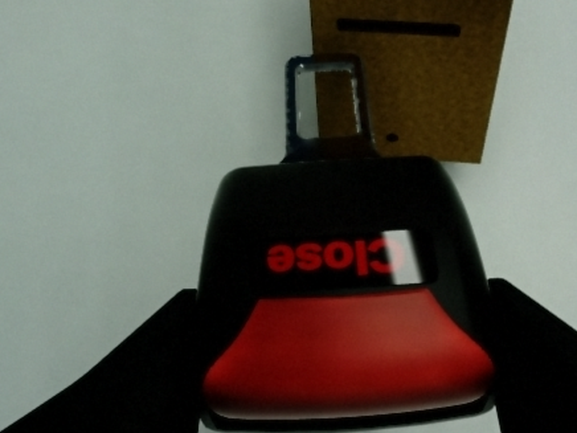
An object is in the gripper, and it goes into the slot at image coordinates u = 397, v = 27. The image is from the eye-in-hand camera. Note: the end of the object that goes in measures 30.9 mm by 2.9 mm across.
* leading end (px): (323, 56)
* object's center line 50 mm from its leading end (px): (335, 222)
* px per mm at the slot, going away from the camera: 3.1
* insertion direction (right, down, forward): [0.14, -0.70, 0.70]
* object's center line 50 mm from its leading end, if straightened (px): (288, 216)
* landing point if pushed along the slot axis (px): (328, 32)

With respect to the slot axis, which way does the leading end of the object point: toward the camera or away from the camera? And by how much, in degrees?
toward, 1°

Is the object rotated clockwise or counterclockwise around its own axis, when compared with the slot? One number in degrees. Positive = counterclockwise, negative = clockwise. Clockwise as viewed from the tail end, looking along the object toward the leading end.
-1

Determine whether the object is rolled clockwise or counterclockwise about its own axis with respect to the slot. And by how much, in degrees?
clockwise, 1°

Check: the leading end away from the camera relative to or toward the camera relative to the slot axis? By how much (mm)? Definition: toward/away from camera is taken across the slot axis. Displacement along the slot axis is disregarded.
away, 4.9 mm

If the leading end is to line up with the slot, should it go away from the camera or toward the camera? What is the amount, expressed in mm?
toward, 4.9 mm

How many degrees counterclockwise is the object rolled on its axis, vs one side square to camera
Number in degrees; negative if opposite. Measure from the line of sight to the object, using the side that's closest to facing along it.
-1

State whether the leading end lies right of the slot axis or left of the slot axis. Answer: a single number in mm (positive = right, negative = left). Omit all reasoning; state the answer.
-17.7

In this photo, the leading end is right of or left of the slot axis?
left

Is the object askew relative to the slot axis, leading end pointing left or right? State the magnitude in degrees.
left, 11°

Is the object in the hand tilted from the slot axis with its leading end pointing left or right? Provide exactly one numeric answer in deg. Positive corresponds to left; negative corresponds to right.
11
